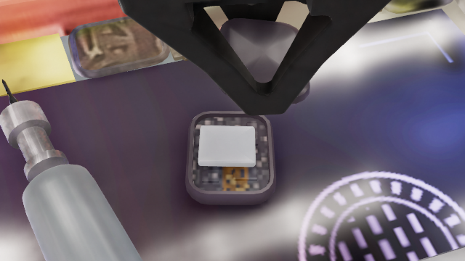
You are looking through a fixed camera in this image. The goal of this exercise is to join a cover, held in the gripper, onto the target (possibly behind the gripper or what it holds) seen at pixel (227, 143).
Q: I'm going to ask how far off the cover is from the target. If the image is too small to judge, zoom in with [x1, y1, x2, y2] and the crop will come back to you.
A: [150, 0, 350, 200]
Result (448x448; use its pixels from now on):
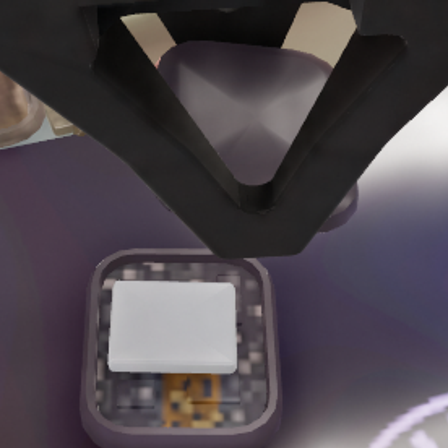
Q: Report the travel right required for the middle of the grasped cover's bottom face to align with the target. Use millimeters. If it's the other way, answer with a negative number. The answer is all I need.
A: -12.0
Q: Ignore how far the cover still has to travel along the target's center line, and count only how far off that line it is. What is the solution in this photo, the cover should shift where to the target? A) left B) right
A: A
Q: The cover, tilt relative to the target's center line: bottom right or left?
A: Left
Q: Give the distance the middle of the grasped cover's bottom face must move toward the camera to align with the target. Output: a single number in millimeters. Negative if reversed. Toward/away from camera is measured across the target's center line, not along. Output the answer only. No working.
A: 16.3
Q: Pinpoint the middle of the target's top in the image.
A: x=173, y=320
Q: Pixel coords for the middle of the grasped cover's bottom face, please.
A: x=250, y=137
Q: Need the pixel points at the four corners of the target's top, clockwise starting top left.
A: x=112, y=277, x=236, y=279, x=237, y=366, x=106, y=364
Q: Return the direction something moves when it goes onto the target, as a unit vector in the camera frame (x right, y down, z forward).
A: [-0.02, 0.60, 0.80]
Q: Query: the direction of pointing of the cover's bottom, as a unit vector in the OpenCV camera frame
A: [-0.13, 0.59, 0.80]
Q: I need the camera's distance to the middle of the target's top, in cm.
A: 20.7 cm
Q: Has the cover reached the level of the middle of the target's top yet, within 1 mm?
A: No
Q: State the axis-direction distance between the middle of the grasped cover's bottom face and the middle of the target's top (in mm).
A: 33.6 mm
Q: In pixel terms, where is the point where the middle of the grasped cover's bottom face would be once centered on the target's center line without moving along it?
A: x=175, y=203
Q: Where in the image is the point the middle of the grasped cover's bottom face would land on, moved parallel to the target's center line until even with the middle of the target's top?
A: x=239, y=258
